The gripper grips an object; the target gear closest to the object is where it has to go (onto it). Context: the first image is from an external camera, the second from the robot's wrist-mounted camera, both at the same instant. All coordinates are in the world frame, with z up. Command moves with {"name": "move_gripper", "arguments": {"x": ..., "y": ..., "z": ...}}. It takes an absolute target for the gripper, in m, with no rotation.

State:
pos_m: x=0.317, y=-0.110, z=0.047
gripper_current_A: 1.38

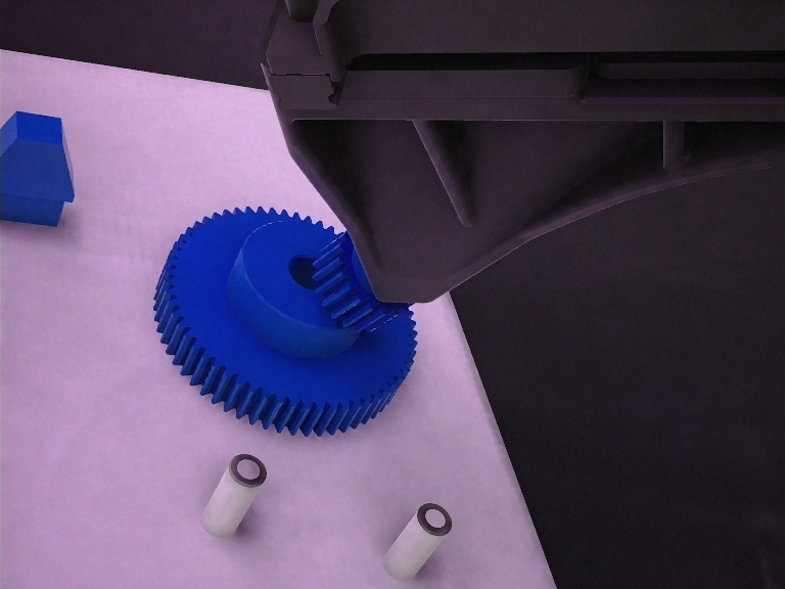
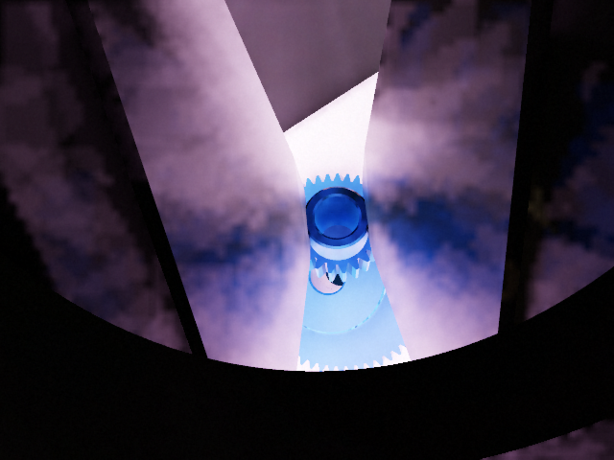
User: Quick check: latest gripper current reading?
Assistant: 1.38 A

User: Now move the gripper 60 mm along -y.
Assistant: {"name": "move_gripper", "arguments": {"x": 0.317, "y": -0.170, "z": 0.047}}

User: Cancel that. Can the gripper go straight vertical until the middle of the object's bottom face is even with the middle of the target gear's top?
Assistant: {"name": "move_gripper", "arguments": {"x": 0.317, "y": -0.110, "z": 0.042}}
